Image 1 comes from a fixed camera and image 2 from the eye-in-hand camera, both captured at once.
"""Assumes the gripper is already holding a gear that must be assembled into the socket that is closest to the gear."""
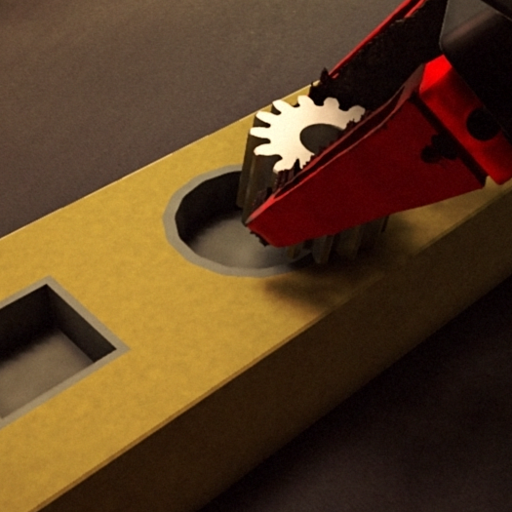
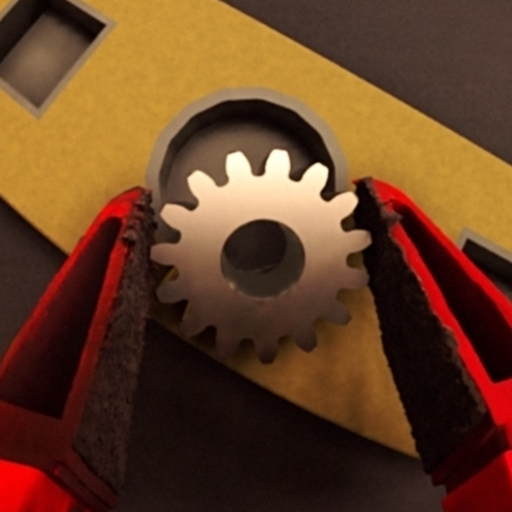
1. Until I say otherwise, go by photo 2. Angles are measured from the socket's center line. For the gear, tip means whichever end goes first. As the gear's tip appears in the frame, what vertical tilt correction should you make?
Tip tilted down
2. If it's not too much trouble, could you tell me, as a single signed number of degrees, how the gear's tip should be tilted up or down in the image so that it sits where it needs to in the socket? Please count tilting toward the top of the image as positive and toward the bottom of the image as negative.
-9.5°
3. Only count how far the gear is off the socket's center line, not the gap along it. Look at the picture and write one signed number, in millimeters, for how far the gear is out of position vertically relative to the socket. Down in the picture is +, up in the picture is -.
+16 mm
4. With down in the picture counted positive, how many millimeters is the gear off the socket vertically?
16 mm
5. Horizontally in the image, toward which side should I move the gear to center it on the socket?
The left.
